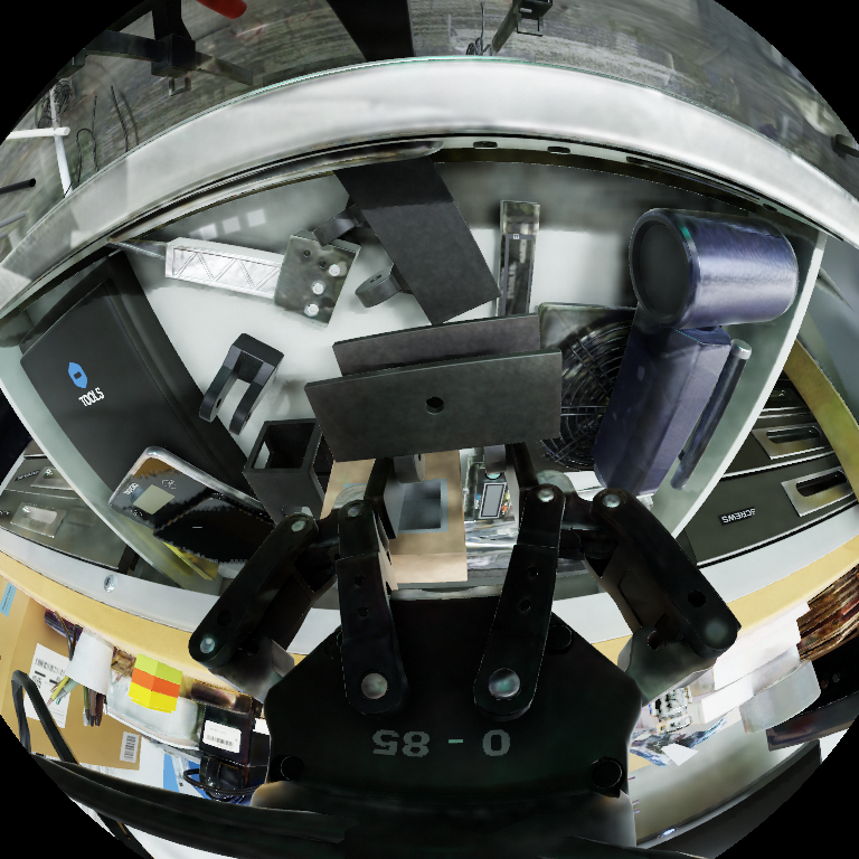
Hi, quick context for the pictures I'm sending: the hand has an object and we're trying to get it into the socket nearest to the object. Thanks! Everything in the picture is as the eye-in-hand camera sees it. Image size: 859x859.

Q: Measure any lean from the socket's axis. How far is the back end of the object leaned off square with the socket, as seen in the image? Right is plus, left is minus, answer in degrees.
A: -4°

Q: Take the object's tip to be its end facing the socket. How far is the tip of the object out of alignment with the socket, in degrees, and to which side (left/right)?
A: 4 degrees, right

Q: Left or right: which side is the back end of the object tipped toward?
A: Left

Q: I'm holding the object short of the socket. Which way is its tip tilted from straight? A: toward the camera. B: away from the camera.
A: A

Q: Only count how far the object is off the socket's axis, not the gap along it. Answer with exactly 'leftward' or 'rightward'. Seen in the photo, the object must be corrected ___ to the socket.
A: leftward

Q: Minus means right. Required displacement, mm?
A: 29.3 mm

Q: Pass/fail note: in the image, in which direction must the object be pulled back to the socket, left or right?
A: Left
